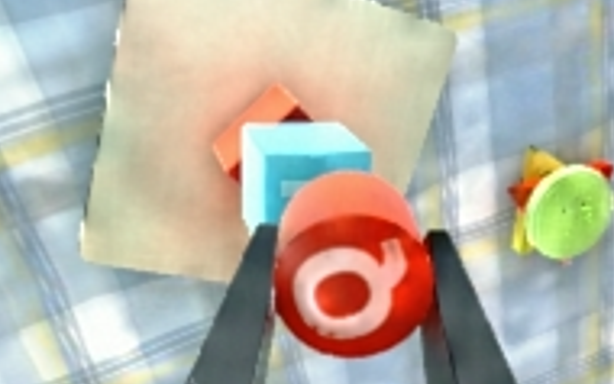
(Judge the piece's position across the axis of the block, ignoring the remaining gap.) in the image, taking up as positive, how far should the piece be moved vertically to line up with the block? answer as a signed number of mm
-3.1 mm
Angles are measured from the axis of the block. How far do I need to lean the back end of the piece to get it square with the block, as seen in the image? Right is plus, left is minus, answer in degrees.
15.2°
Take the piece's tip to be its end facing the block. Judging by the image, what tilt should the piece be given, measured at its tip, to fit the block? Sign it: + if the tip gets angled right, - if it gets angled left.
-15.2°
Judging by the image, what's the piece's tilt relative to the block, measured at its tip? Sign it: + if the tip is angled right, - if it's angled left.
15.2°
